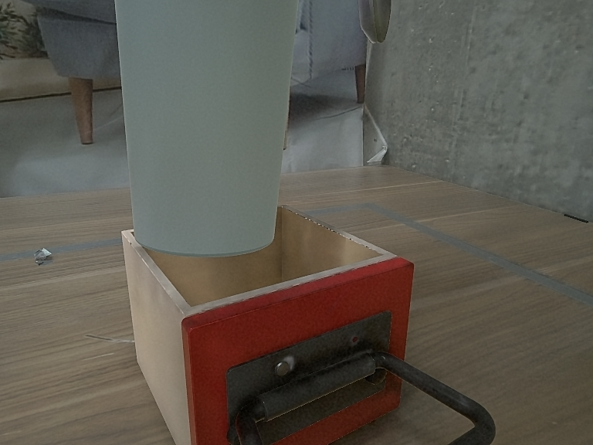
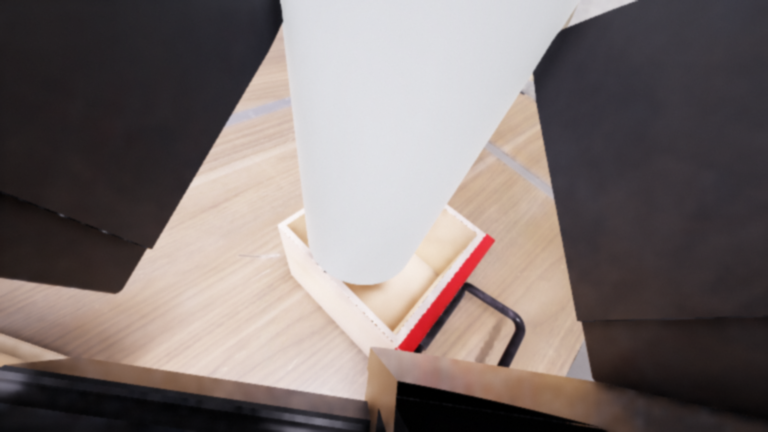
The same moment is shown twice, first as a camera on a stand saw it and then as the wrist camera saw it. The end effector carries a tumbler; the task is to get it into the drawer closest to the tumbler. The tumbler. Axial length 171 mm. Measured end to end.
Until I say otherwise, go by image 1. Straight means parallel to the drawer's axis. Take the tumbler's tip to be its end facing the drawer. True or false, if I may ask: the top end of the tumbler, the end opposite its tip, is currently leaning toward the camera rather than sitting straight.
False

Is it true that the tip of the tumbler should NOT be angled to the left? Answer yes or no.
yes

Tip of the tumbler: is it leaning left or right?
Left.

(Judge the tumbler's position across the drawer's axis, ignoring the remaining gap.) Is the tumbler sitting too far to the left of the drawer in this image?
Yes

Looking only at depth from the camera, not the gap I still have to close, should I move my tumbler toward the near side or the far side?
Toward the far side.
